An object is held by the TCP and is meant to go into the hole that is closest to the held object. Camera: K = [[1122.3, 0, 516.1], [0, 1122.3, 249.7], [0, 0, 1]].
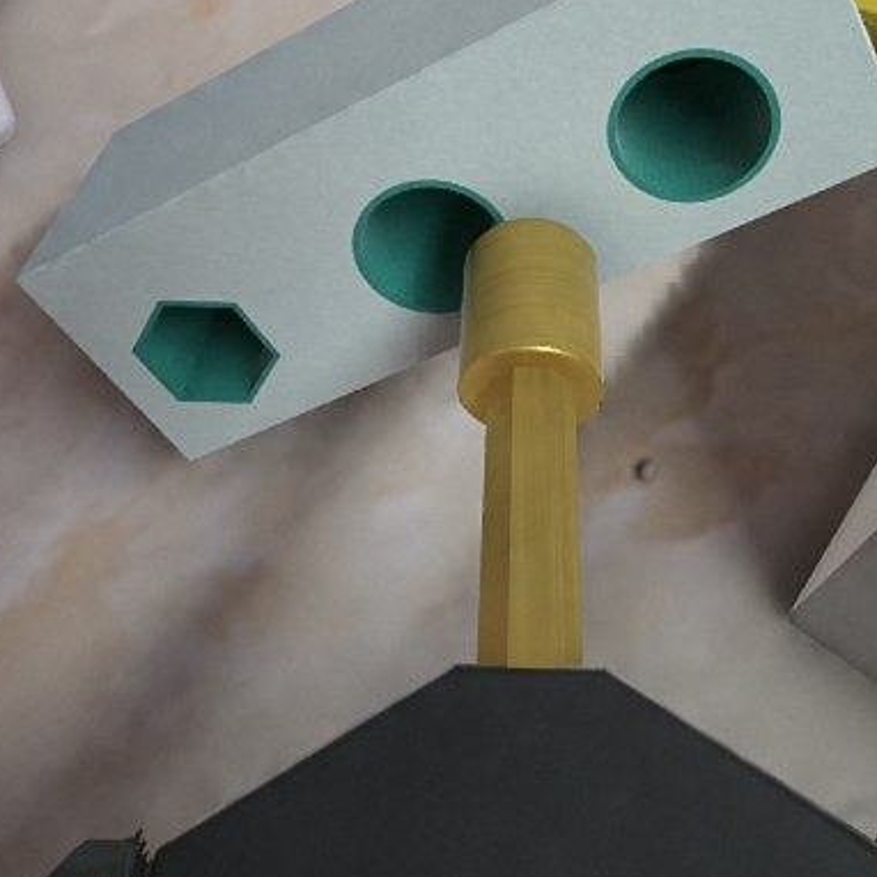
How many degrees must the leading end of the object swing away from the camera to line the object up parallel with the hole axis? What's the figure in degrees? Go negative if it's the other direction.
12.1

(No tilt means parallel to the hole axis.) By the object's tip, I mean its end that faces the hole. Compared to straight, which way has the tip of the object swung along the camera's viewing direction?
Toward the camera

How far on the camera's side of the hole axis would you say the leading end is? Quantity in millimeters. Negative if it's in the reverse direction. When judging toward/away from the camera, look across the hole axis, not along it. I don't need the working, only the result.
1.3

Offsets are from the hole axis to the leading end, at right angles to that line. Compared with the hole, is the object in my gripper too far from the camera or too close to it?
It's too close to the camera.

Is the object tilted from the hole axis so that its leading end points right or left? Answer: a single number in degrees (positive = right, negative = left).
-1.2

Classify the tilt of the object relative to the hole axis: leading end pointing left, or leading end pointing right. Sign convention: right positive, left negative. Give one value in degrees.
-1.2
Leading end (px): [531, 257]
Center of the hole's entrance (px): [432, 249]
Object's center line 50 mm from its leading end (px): [529, 624]
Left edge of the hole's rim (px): [359, 243]
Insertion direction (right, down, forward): [0.02, -0.56, 0.83]
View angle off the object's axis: 46.2°
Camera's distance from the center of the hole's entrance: 14.7 cm
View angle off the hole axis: 34.1°
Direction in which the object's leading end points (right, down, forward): [0.01, -0.72, 0.70]
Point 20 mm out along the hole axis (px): [418, 344]
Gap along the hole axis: 2.0 mm
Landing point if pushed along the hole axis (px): [531, 248]
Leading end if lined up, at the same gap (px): [431, 257]
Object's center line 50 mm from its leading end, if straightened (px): [528, 561]
